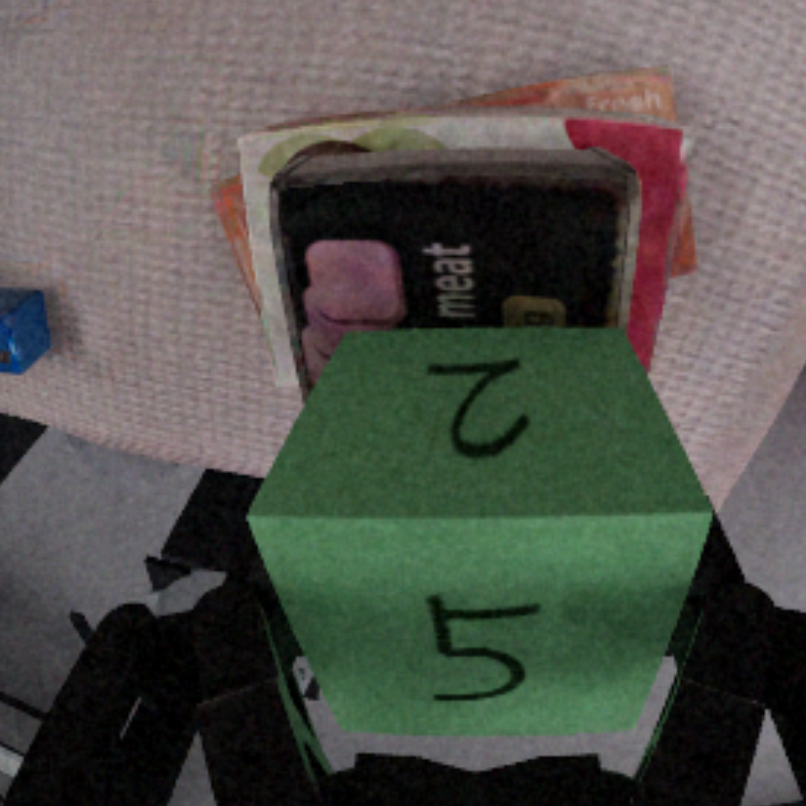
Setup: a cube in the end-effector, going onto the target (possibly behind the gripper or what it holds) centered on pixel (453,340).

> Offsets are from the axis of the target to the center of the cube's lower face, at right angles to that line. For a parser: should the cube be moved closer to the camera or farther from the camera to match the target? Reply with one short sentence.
It should be moved closer to the camera.

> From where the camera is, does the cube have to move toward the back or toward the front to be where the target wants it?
front

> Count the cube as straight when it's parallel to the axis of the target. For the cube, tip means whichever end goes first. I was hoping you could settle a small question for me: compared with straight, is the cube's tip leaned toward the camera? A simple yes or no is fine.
No

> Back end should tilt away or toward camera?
away

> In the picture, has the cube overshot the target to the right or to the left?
It has overshot to the right.

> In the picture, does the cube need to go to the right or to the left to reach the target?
It needs to go to the left.
